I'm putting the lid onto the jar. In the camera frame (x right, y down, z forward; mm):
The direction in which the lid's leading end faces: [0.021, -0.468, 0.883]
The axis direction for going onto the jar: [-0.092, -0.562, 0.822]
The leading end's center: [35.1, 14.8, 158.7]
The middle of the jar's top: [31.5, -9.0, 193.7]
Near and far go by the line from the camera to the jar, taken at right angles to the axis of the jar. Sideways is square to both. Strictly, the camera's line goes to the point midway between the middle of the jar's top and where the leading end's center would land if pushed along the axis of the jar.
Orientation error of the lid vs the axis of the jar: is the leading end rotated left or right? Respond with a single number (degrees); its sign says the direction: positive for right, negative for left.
3
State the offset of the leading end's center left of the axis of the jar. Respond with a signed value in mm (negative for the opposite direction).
0.2
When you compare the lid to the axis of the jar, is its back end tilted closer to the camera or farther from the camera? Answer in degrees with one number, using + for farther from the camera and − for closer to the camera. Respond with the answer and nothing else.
-9
